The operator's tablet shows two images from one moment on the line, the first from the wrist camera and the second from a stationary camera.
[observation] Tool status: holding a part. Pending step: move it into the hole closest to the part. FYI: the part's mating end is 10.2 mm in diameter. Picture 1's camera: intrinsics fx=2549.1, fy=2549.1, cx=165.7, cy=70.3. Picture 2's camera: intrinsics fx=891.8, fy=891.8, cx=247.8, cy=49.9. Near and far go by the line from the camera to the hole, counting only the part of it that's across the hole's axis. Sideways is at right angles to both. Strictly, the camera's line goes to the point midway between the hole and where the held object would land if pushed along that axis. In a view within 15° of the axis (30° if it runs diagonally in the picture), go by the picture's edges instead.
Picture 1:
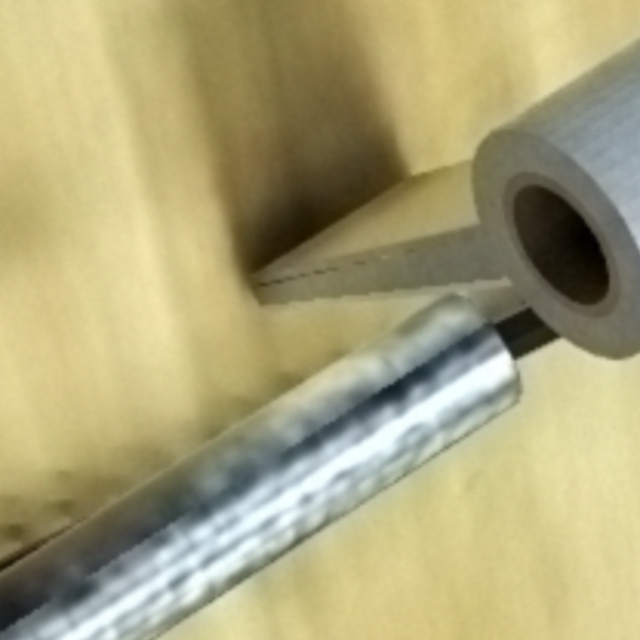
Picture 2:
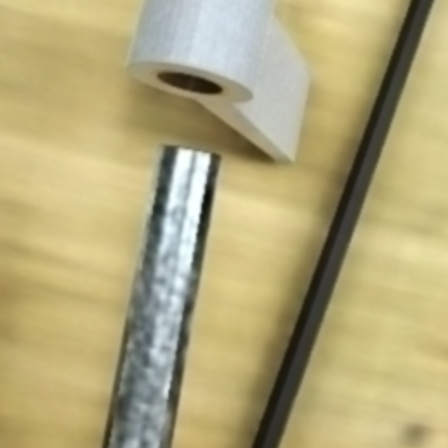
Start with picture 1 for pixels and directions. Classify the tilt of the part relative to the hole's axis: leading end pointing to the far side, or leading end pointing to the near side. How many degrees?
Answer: near side, 7 degrees

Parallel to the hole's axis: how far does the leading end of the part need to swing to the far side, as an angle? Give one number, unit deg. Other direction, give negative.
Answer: 7

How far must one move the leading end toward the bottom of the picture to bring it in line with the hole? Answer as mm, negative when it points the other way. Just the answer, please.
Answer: -3.3

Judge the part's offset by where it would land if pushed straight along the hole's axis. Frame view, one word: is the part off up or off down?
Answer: down

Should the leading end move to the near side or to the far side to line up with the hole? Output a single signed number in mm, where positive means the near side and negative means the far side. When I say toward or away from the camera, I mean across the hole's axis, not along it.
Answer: -0.2
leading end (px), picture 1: (482, 346)
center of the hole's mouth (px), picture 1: (560, 245)
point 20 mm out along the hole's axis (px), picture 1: (370, 370)
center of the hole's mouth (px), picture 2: (189, 83)
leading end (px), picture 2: (190, 150)
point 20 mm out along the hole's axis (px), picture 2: (160, 204)
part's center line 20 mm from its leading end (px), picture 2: (167, 279)
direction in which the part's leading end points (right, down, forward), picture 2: [0.17, -0.97, 0.17]
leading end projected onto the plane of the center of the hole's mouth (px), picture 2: (205, 83)
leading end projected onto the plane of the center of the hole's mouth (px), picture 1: (584, 278)

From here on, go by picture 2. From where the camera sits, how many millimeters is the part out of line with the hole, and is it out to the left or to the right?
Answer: 2.5 mm, to the right

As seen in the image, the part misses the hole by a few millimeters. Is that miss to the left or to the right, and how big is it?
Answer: To the right, 2.5 mm

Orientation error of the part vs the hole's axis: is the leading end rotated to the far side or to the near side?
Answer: near side
